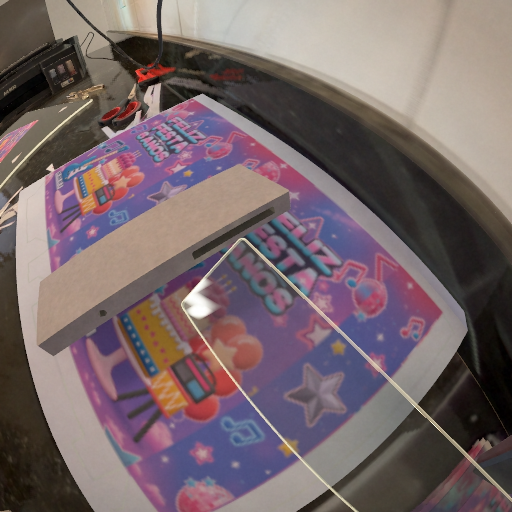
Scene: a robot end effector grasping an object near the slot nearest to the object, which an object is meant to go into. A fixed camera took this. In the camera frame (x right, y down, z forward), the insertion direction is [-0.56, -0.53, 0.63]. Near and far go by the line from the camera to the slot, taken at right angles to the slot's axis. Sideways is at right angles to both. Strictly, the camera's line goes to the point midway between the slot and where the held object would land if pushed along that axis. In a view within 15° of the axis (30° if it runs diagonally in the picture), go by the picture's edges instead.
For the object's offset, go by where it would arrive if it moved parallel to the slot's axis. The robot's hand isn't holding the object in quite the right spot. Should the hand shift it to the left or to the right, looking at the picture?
It should shift it to the right.
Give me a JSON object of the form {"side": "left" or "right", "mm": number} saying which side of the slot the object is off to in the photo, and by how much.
{"side": "left", "mm": 17}
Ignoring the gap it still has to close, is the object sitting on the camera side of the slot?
No
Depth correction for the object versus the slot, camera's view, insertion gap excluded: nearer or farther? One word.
nearer
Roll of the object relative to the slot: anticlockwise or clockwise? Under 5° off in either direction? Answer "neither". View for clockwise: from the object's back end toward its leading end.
anticlockwise
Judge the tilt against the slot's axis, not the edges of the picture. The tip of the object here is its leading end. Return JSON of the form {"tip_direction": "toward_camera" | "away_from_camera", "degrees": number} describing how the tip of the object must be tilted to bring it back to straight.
{"tip_direction": "away_from_camera", "degrees": 7.8}
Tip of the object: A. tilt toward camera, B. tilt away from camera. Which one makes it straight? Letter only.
B
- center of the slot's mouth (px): [235, 231]
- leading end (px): [210, 271]
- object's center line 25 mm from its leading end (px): [251, 321]
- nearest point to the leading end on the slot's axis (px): [240, 235]
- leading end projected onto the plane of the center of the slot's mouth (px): [206, 266]
